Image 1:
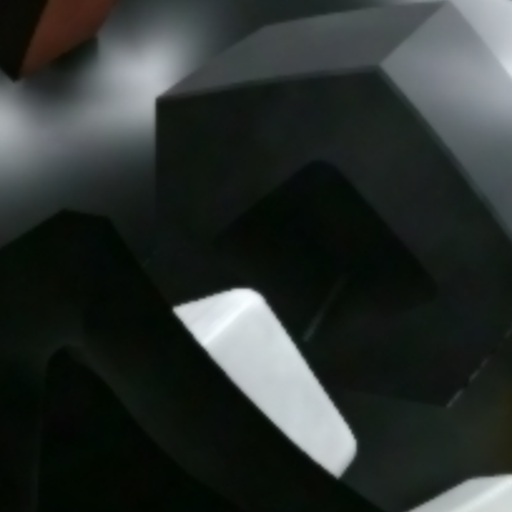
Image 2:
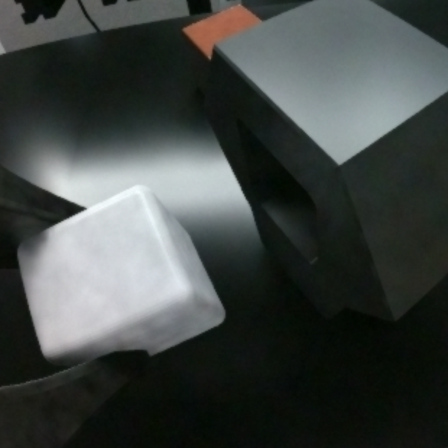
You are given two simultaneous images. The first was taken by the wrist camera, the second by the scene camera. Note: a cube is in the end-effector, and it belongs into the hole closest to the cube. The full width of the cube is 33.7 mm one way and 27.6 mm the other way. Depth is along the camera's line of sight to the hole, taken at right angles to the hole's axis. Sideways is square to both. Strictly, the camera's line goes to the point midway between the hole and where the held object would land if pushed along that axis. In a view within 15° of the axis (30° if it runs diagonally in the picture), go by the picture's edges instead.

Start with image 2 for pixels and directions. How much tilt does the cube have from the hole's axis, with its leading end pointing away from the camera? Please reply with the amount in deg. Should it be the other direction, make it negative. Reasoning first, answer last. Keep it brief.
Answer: If it were straight, the cube would be seen about 90° from end-on
It's seen about 98° from end-on
Its rear end leans 98 - 90 = 8° away from the camera, so its leading end points towards the camera
Final answer: -8

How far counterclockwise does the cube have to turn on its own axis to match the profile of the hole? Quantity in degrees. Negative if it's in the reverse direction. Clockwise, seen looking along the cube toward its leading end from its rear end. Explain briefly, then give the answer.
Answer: Across its leading end, its midline runs from [169, 208] to [216, 310]
Matched to the hole, that would run from [172, 211] to [214, 308]
So it's rolled about 8° clockwise
Final answer: 8

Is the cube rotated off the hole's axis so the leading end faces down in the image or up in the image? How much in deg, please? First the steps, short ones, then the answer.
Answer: Leading end at [191, 257]
30 mm back along its center line: [80, 308]
If it were straight, that would be at [82, 323]
The difference has a component of 13.9 px up in the image
At about 4.5 px/mm, that's 13.9 / 4.5 = 3.1 mm
Its rear end leans asin(3.1 / 30) = 6° that way, so its leading end points down in the image
Final answer: Down, 6°
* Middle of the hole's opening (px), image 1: [315, 265]
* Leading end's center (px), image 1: [243, 373]
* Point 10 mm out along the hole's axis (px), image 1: [288, 305]
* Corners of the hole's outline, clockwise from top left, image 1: [205, 243], [322, 152], [446, 295], [309, 348]
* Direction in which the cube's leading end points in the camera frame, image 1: [0.56, -0.63, 0.54]
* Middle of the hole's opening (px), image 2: [278, 199]
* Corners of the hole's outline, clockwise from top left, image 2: [234, 112], [316, 202], [317, 272], [254, 197]
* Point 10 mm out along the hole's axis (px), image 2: [242, 222]
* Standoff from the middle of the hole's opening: 24.3 mm
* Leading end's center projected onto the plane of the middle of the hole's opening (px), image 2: [279, 200]
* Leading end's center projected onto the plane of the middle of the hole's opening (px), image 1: [315, 267]
